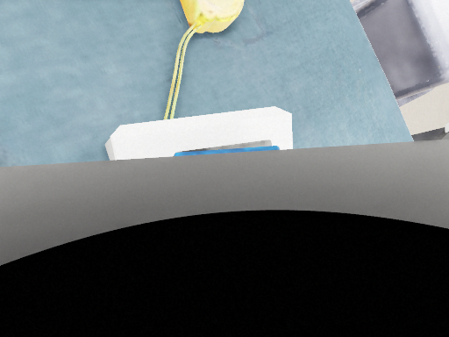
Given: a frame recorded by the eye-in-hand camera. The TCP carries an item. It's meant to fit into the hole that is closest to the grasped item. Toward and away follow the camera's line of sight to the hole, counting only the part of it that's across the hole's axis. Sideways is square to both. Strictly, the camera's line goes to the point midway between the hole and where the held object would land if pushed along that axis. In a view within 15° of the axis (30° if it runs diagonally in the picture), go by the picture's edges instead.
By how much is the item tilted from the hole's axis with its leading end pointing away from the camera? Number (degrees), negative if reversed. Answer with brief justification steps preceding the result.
Leading end at (229, 193)
10 mm back along its center line: (230, 202)
If it were straight, that would be at (232, 199)
The difference has a component of 2.0 px farther from the camera
At about 1.51 px/mm, that's 2.0 / 1.51 = 1.3 mm
Its back end leans asin(1.3 / 10) = 7° that way, so its leading end points closer to the camera
So: -7

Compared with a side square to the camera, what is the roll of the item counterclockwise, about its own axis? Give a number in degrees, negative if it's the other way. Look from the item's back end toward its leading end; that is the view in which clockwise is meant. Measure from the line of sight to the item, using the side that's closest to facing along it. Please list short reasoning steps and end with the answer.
Across its leading end, its midline runs from (180, 196) to (279, 190)
Square to the camera, that would run from (180, 194) to (279, 192)
So it's rolled about 3° counterclockwise
So: 3

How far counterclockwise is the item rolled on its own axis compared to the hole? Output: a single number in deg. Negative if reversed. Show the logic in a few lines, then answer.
Across its leading end, its midline runs from (180, 196) to (279, 190)
Matched to the hole, that would run from (180, 197) to (279, 190)
So it's rolled about 0°
So: 0

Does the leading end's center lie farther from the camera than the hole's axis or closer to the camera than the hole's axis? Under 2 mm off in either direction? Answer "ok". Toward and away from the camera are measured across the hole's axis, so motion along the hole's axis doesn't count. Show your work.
Leading end at (229, 193), hole at (228, 191)
Gap along the axis ≈ 12.4 mm
Pushed straight in, it lands at (227, 186)
Its miss has a component of 4.6 px closer to the camera
Scale that way ≈ 1.38 px/mm
Offset = 4.6 / 1.38 = 3.3 mm
So: closer

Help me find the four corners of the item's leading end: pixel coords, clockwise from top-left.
(173, 152), (279, 145), (279, 229), (187, 234)

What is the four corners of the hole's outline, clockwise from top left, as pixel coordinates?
(174, 152), (271, 139), (276, 225), (187, 239)

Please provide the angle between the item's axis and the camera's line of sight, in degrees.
34°

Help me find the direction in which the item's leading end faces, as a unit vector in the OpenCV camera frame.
[0.00, -0.49, 0.87]

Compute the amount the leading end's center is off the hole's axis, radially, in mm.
3.3 mm
